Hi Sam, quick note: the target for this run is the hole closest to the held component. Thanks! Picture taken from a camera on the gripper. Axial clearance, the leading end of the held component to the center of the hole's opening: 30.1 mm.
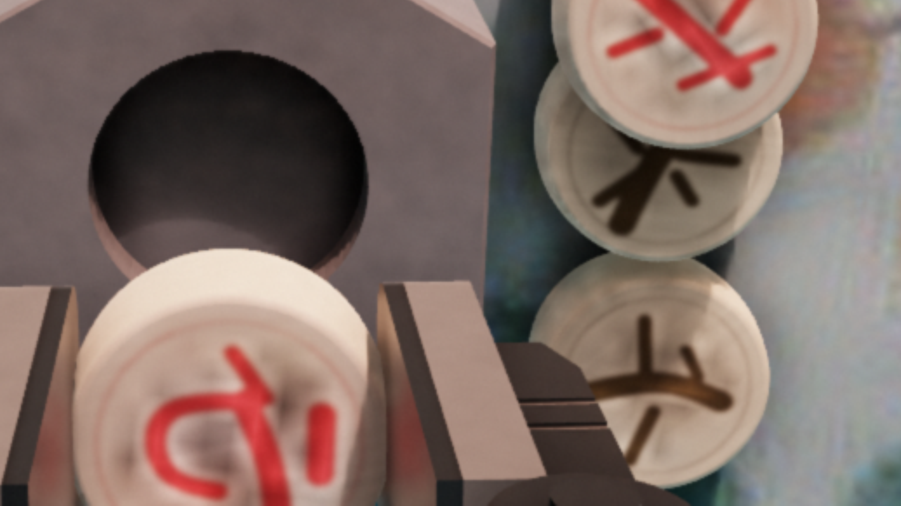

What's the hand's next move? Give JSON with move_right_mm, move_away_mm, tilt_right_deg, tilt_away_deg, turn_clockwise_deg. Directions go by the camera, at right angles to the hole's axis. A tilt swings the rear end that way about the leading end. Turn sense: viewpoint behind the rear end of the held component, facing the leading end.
{"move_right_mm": -0.2, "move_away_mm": -7.2, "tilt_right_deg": 0, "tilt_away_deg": 0, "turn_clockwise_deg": 0}
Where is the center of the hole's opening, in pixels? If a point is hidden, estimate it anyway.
(228,186)
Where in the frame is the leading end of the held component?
(228,390)
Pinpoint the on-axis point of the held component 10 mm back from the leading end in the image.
(229,445)
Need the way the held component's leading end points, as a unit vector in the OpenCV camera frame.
[0.01, -0.23, 0.97]
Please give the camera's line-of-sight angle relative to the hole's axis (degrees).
18°
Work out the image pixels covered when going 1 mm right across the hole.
10.7
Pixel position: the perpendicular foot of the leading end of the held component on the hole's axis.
(227,305)
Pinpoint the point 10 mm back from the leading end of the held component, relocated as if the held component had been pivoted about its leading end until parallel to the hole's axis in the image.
(228,445)
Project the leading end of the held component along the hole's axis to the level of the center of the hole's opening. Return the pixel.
(229,259)
